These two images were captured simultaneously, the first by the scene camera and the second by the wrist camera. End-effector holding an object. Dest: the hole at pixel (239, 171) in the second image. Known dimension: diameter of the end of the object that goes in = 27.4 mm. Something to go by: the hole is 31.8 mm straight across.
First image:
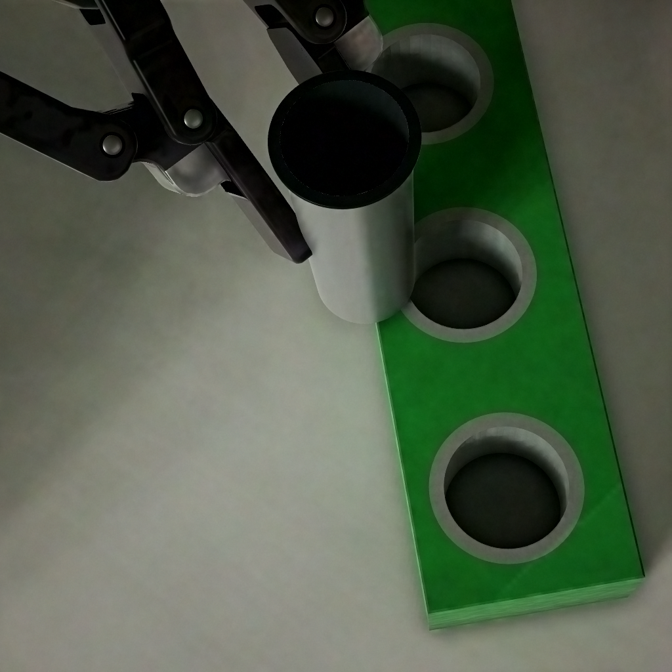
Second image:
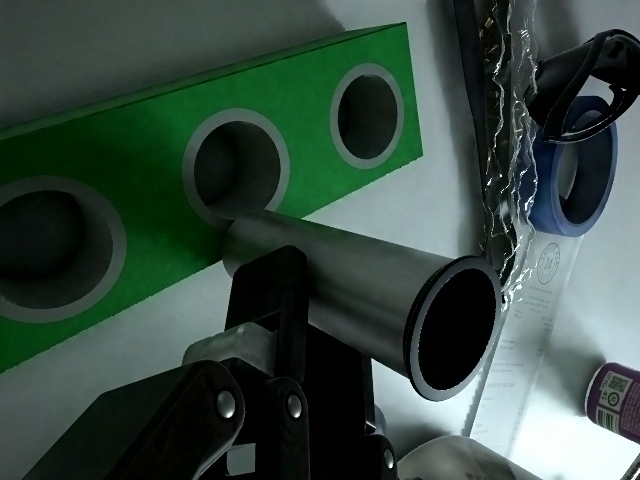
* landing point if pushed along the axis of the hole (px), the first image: (365, 280)
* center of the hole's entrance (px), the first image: (463, 273)
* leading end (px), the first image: (365, 278)
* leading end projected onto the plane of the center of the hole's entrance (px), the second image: (253, 246)
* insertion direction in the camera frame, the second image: [-0.63, -0.21, 0.75]
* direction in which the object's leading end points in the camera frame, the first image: [0.08, 0.32, 0.94]
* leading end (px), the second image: (256, 247)
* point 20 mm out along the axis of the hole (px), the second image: (274, 178)
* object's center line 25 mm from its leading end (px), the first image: (360, 241)

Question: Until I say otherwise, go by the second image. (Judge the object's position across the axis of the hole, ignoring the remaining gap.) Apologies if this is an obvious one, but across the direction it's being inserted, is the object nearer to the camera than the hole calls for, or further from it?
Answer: further

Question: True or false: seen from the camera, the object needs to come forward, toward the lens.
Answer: True

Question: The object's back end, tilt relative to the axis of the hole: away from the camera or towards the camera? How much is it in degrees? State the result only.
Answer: 0°
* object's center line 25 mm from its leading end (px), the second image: (300, 265)
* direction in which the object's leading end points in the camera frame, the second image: [-0.63, -0.20, 0.75]
